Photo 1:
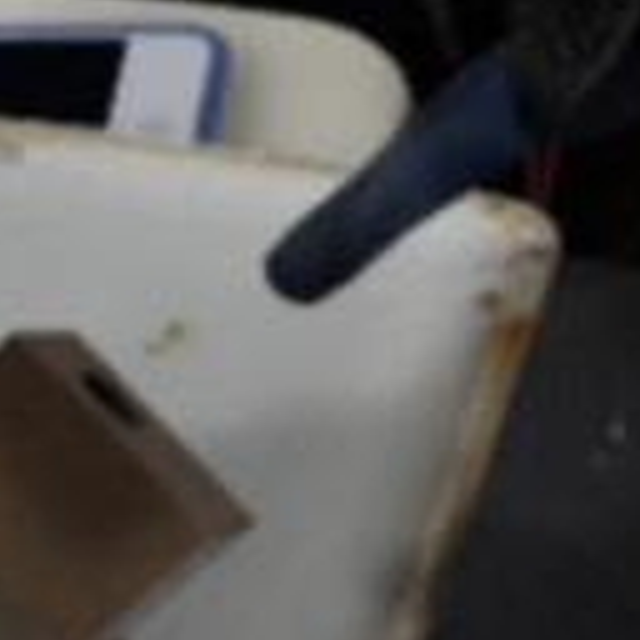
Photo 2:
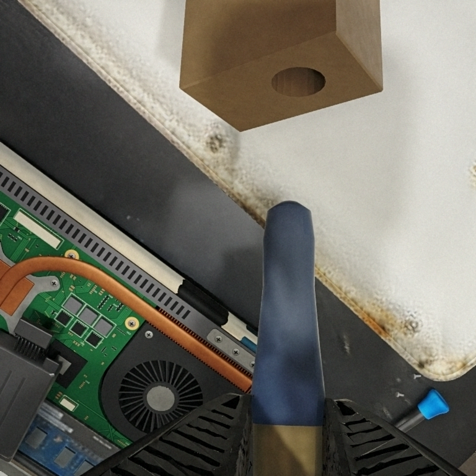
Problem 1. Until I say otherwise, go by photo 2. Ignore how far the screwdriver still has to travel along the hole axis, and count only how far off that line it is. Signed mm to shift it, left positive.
-1.6 mm

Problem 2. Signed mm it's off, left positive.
1.6 mm

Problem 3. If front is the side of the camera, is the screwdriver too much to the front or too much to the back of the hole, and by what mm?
Too much to the back, 3.9 mm.
